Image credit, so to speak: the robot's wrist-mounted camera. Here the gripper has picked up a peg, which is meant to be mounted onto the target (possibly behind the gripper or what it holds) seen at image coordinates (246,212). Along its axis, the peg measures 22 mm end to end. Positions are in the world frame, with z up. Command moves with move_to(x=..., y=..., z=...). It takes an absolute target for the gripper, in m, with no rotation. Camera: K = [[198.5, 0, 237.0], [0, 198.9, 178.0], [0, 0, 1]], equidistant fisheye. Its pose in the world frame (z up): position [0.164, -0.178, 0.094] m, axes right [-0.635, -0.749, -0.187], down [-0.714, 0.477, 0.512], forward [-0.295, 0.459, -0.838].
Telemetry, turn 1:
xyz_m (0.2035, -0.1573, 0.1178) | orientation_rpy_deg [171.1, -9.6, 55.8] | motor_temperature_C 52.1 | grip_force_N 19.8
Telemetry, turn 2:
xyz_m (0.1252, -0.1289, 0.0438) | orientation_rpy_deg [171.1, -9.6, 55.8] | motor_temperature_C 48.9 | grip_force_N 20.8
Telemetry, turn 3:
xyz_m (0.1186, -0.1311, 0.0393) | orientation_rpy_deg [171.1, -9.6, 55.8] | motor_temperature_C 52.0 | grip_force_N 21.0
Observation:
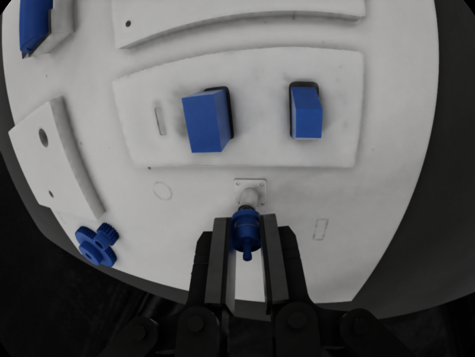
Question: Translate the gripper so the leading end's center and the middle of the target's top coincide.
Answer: move_to(x=0.1202, y=-0.1318, z=0.0367)

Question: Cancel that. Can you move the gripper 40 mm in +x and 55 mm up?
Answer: move_to(x=0.1586, y=-0.1311, z=0.0943)

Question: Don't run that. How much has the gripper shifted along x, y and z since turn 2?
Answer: (-0.0066, -0.0022, -0.0045)

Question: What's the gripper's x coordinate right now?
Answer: 0.1186

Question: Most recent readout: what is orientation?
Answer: [171.1, -9.6, 55.8]
